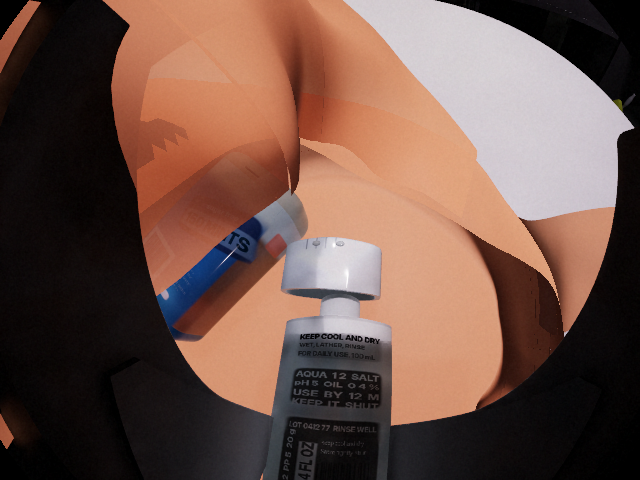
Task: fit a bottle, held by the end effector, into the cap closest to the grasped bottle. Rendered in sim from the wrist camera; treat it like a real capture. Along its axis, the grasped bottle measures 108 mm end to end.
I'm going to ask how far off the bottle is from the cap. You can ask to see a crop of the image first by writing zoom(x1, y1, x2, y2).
zoom(240, 230, 460, 450)
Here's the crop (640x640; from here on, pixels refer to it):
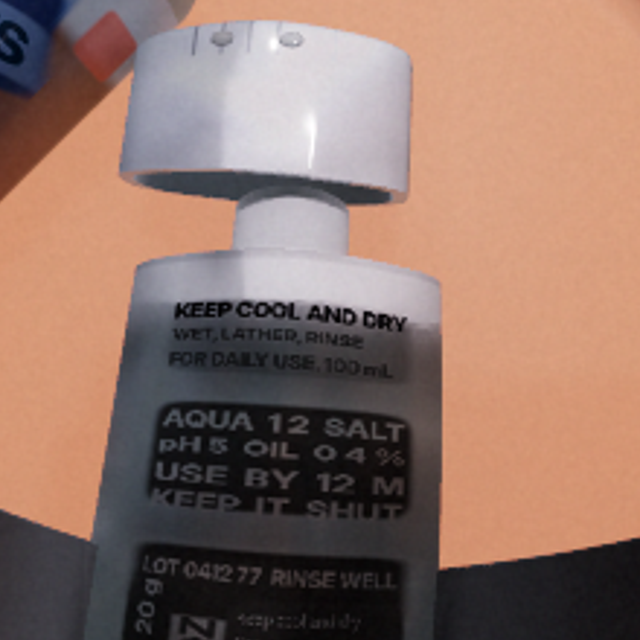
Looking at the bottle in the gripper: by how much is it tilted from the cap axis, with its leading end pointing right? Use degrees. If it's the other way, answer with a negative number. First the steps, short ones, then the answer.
Leading end at [292, 211]
50 mm back along its center line: [265, 537]
If it were straight, that would be at [262, 525]
The difference has a component of 2.1 px right
At about 7.08 px/mm, that's 2.1 / 7.08 = 0.3 mm
Its rear end leans asin(0.3 / 50) = 0° that way
Final answer: 0
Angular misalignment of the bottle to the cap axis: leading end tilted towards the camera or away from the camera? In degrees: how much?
away, 17°
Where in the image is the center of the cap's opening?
[261, 188]
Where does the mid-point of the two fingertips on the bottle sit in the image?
[250, 591]
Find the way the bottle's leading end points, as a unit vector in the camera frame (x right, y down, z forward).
[0.10, -0.77, 0.63]
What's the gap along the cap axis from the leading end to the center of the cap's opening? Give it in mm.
2.9 mm
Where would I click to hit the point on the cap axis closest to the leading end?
[259, 207]
